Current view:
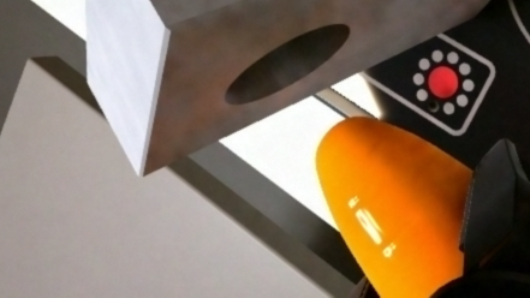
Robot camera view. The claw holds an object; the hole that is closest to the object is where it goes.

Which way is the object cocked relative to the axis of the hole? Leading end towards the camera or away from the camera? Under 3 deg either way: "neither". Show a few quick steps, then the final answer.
If it were straight, the object would be seen about 81° from end-on
It's seen about 82° from end-on
Its tail end leans 82 - 81 = 1° away from the camera, so its leading end points towards the camera
Answer: neither
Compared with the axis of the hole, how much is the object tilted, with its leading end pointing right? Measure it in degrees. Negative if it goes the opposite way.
-12
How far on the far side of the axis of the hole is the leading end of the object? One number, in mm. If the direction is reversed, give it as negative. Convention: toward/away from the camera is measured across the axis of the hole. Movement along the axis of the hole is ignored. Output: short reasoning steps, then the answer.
Leading end at (330, 129), hole at (289, 65)
Gap along the axis ≈ 14.9 mm
Pushed straight in, it lands at (297, 78)
Its miss has a component of 15.1 px away from the camera
Scale that way ≈ 1.15 px/mm
Offset = 15.1 / 1.15 = 13.1 mm
Answer: 13.1
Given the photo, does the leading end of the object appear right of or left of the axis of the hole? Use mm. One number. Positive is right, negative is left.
0.0
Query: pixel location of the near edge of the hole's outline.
(278, 46)
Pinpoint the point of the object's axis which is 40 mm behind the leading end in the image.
(451, 253)
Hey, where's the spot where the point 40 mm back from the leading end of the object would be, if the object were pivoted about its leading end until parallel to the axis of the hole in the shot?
(422, 279)
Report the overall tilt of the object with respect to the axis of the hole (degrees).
12 deg
